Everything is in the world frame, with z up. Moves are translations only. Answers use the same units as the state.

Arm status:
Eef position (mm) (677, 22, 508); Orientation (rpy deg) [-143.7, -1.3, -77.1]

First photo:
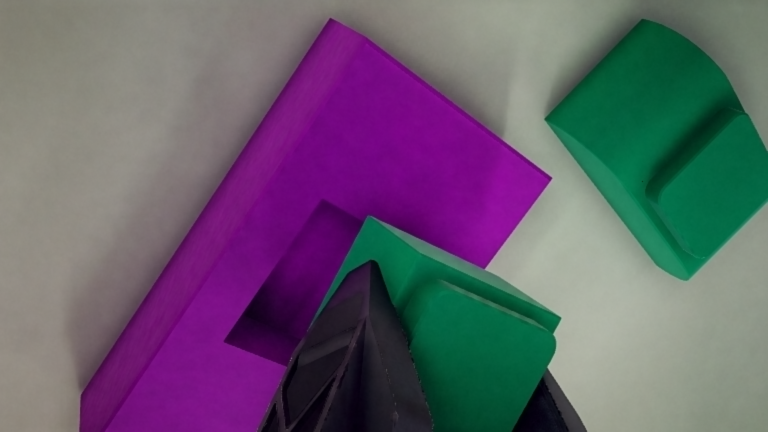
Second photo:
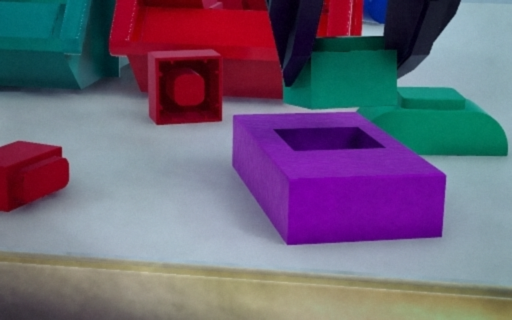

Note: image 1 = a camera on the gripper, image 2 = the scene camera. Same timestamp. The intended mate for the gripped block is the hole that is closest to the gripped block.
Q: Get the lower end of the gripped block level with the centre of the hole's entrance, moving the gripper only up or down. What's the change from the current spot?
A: (0, 0, -11)
